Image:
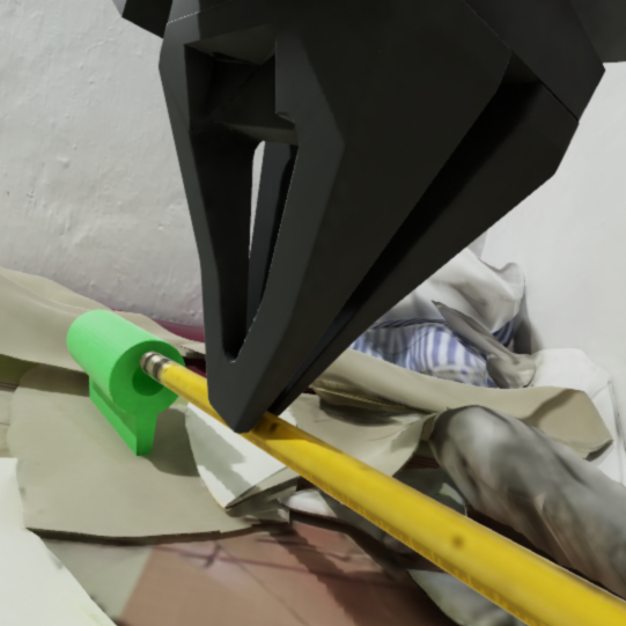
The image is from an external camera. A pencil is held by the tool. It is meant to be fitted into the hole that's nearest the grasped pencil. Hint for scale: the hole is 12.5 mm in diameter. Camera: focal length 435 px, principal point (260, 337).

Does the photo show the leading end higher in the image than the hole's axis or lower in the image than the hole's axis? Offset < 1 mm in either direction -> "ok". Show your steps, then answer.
Leading end at (150, 362), hole at (149, 379)
Gap along the axis ≈ 2.7 mm
Pushed straight in, it lands at (147, 360)
Its miss has a component of 19.2 px toward the top of the picture
Scale that way ≈ 2.75 px/mm
Offset = 19.2 / 2.75 = 7.0 mm
So: higher
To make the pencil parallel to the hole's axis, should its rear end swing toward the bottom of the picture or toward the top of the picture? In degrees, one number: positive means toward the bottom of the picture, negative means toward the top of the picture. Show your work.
Leading end at (150, 362)
50 mm back along its center line: (228, 408)
If it were straight, that would be at (226, 414)
The difference has a component of 5.3 px toward the top of the picture
At about 3.73 px/mm, that's 5.3 / 3.73 = 1.4 mm
Its rear end leans asin(1.4 / 50) = 2° that way, so its leading end points toward the bottom of the picture
So: +2
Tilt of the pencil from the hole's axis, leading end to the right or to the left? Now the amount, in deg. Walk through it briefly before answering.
Leading end at (150, 362)
50 mm back along its center line: (228, 408)
If it were straight, that would be at (226, 414)
The difference has a component of 2.8 px to the right
At about 3.62 px/mm, that's 2.8 / 3.62 = 0.8 mm
Its rear end leans asin(0.8 / 50) = 1° that way, so its leading end points to the left
So: left, 1°
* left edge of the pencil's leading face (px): (139, 364)
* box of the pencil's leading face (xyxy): [139, 350, 161, 373]
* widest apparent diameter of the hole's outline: 37 px
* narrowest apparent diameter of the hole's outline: 32 px
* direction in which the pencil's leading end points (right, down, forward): [-0.59, -0.18, 0.79]
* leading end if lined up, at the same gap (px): (152, 381)
